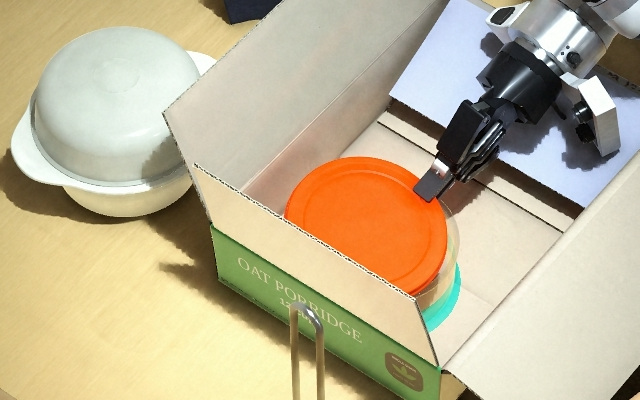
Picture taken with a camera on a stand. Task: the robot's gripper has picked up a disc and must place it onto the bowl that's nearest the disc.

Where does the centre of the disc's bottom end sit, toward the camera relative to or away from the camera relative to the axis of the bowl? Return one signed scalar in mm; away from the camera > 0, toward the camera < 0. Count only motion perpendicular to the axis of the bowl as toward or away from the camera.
-6.0
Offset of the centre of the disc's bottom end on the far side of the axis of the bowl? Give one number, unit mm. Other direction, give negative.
-6.0
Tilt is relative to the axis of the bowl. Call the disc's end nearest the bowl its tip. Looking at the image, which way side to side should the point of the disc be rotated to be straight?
Right
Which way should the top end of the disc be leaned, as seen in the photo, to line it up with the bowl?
Left
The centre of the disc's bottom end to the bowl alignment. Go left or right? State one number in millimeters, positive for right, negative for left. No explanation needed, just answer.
16.4
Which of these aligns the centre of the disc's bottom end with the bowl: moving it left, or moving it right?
right
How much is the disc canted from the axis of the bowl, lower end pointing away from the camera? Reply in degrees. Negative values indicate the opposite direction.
7.3
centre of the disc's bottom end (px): (365, 231)
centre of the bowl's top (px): (382, 237)
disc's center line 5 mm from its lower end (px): (366, 228)
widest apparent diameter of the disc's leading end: 167 px
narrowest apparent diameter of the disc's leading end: 142 px
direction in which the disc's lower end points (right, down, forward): [-0.16, 0.49, 0.86]
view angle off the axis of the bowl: 36.3°
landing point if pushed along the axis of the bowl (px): (365, 242)
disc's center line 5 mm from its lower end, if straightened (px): (365, 228)
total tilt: 12.5°
